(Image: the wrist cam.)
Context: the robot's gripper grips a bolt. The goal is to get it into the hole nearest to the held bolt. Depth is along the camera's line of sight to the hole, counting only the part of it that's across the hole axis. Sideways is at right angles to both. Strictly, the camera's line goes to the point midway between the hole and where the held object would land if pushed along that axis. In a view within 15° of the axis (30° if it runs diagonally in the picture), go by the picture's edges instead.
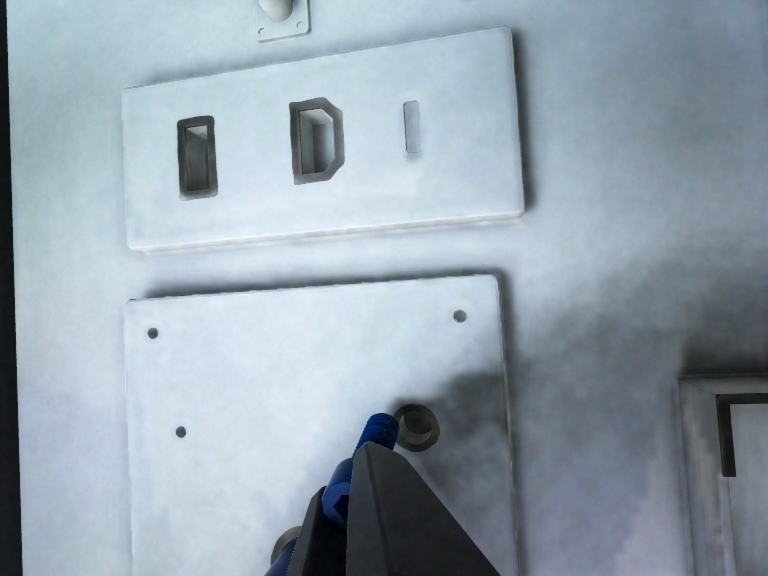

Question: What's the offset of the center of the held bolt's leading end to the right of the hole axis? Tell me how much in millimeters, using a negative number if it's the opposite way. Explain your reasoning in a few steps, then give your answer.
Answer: Leading end at (383, 426), hole at (414, 427)
Gap along the axis ≈ 7.4 mm
Pushed straight in, it lands at (388, 419)
Its miss has a component of 27.3 px to the left
Scale that way ≈ 3.82 px/mm
Offset = 27.3 / 3.82 = 7.1 mm
=> -7.1

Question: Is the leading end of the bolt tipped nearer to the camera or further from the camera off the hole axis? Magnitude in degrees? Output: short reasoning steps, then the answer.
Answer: If it were straight, the bolt would be seen about 18° from end-on
It's seen about 36° from end-on
Its tail end leans 36 - 18 = 18° further from the camera, so its leading end points nearer to the camera
=> nearer, 18 degrees

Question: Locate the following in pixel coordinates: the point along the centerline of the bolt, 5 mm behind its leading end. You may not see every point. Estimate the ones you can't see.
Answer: (379, 437)

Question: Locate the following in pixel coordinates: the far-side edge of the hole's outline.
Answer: (406, 442)

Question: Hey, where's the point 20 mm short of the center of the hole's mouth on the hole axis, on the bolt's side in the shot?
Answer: (404, 451)

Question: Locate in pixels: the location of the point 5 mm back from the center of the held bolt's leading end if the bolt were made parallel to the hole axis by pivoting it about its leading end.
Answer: (379, 431)

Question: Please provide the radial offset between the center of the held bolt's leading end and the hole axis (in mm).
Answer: 7.4 mm
